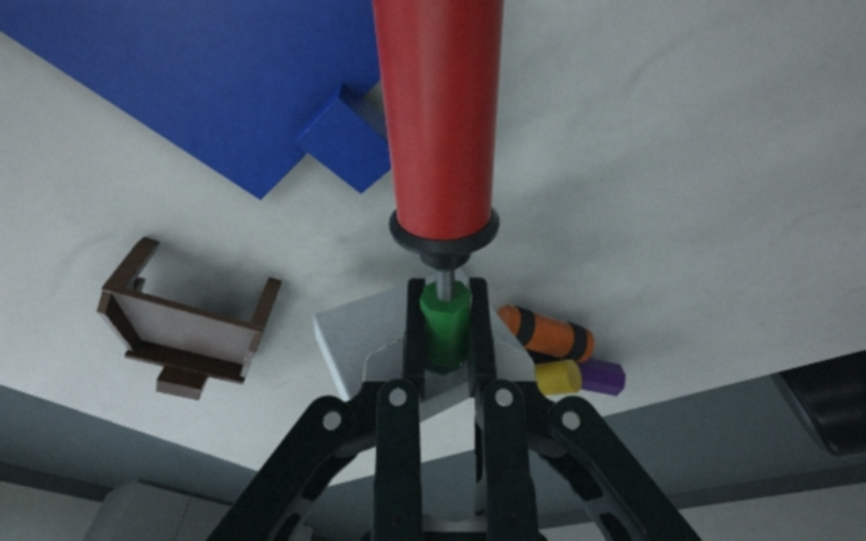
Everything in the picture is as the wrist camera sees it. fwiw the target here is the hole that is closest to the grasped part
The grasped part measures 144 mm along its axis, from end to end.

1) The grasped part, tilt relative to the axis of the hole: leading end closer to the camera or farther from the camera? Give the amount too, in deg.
3.6 degrees closer
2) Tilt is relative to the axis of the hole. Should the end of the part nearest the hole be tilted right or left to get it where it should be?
left
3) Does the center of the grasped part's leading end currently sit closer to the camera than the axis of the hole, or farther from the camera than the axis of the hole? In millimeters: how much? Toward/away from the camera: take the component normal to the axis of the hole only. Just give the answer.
10 mm closer
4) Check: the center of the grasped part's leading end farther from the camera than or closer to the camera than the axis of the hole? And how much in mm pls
10 mm closer
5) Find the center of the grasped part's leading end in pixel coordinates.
(447, 349)
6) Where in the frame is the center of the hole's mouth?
(439, 350)
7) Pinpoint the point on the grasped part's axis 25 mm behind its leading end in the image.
(446, 301)
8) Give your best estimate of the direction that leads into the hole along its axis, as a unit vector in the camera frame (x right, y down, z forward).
[-0.12, 0.69, 0.71]
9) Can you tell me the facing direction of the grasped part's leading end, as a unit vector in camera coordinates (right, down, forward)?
[0.04, 0.76, 0.64]
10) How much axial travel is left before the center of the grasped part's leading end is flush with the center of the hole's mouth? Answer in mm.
16 mm
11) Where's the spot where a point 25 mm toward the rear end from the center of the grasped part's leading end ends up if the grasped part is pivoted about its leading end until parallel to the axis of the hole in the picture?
(458, 307)
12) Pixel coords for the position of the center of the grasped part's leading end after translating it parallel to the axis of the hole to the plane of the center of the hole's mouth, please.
(441, 371)
